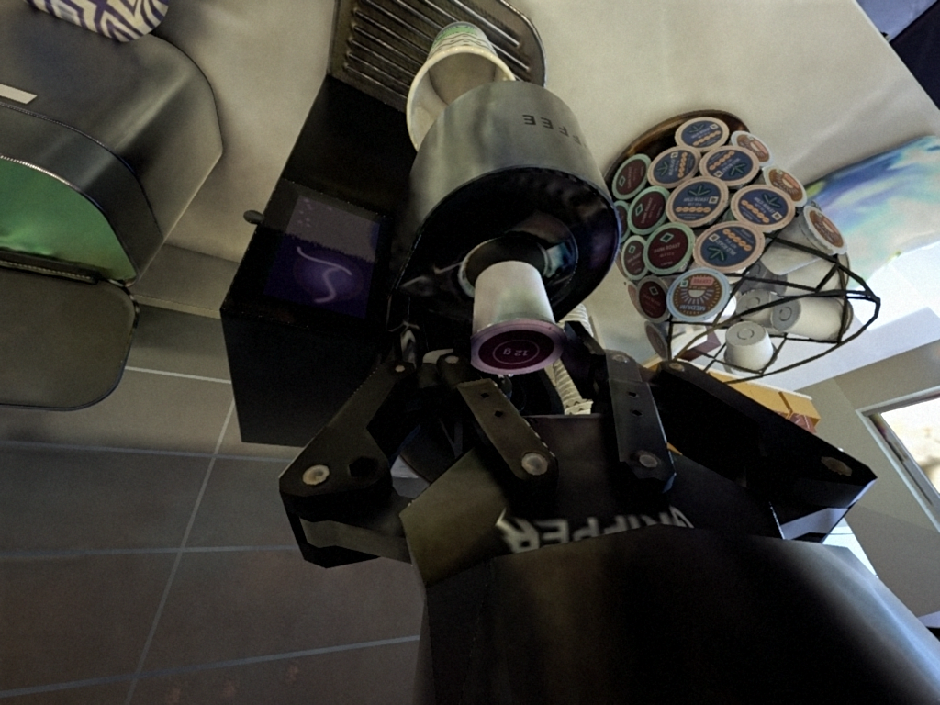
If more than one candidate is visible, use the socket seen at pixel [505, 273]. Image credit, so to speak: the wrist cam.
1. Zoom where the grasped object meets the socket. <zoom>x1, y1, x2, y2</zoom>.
<zoom>410, 170, 620, 380</zoom>
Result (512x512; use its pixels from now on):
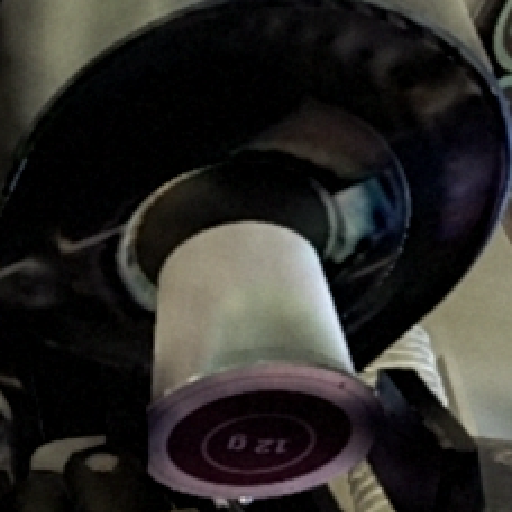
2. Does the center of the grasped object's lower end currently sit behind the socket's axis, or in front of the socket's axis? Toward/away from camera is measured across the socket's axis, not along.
in front
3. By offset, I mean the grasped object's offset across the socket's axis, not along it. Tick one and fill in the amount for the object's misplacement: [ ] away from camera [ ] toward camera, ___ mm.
Toward camera, 5.8 mm
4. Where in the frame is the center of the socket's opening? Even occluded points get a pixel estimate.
(232, 253)
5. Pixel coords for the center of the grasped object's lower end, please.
(238, 279)
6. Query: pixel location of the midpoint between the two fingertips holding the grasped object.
(253, 408)
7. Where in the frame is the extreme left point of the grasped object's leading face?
(159, 292)
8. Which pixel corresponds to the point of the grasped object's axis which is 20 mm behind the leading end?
(246, 348)
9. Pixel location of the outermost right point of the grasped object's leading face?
(319, 267)
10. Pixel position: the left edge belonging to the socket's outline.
(123, 271)
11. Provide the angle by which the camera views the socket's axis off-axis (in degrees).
45°
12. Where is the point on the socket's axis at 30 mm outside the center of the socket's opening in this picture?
(246, 348)
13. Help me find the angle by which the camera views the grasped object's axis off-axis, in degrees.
48°
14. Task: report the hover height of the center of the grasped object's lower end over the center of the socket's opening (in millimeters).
14.4 mm
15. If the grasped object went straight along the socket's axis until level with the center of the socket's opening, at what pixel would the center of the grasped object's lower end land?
(232, 235)
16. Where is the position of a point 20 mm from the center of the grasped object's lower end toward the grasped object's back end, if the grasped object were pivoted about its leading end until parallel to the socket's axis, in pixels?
(247, 347)
